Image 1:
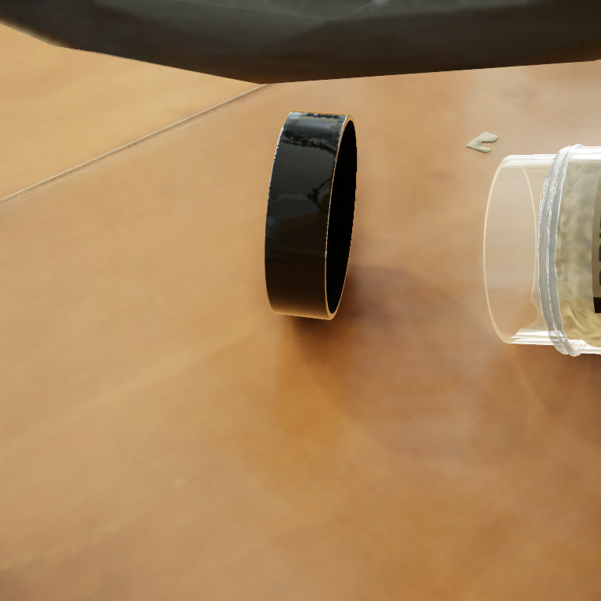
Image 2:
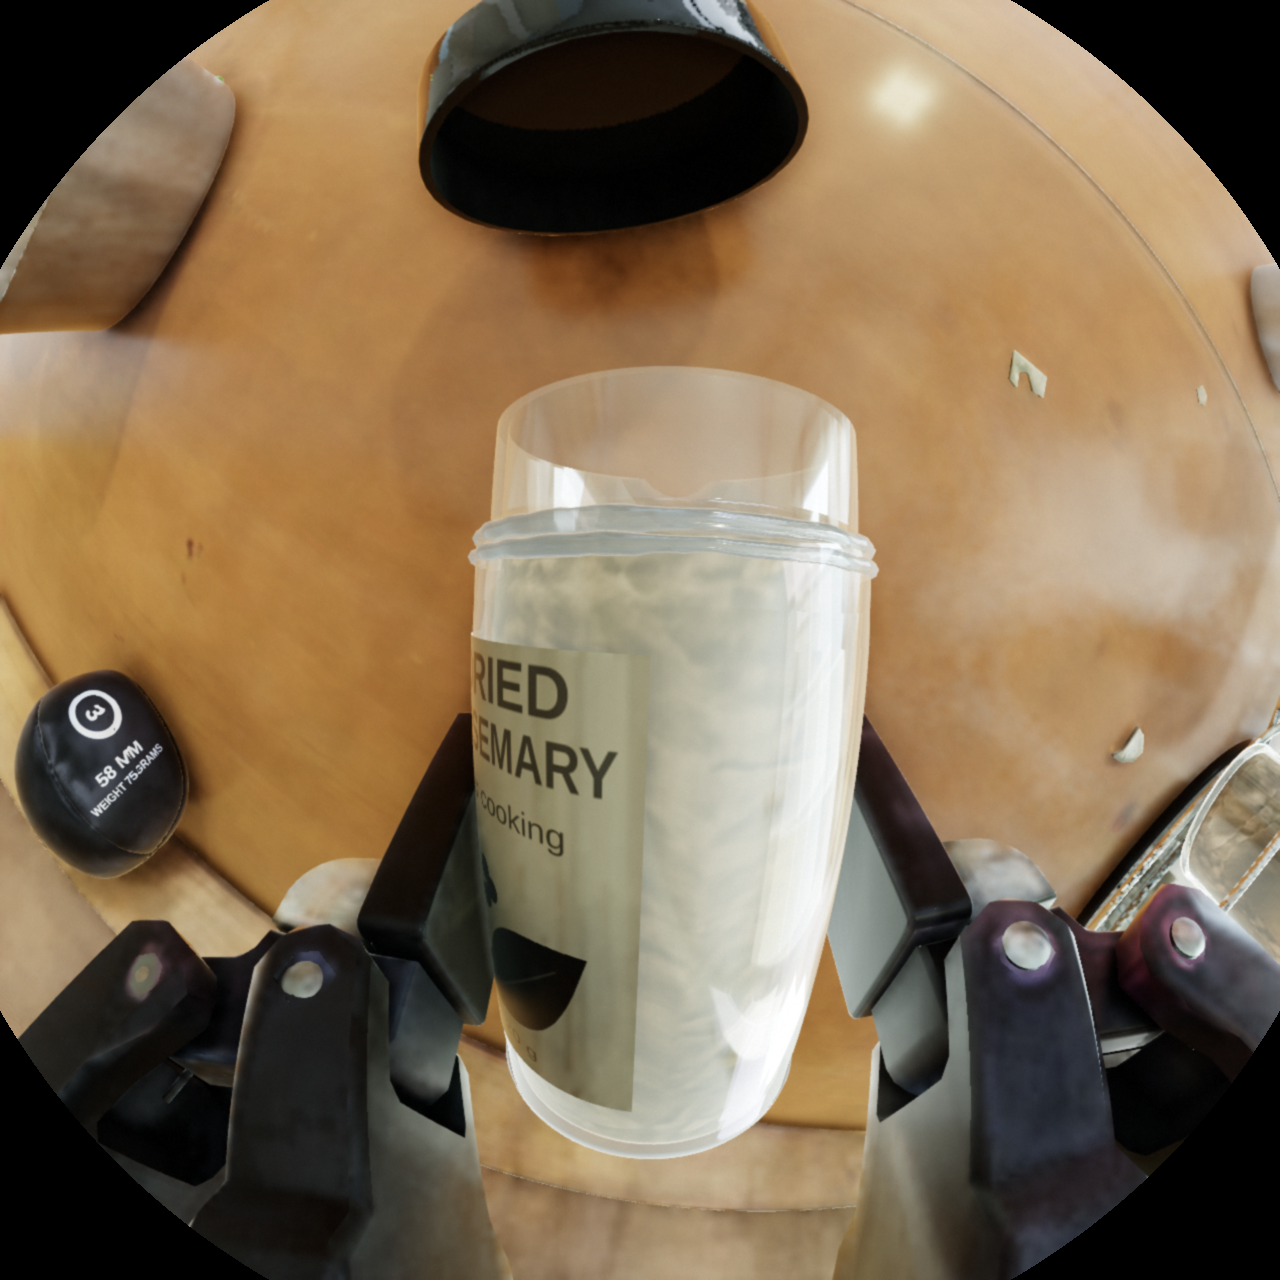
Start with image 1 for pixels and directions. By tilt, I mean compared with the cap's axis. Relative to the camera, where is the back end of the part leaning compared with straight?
Toward the camera

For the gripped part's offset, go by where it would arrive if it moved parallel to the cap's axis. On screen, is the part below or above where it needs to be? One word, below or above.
below

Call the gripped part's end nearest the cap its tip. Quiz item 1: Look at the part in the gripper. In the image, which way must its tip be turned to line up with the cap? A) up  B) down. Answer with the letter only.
A

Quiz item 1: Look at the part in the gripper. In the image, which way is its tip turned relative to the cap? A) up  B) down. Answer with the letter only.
B

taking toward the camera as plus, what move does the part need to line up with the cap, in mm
+3.5 mm
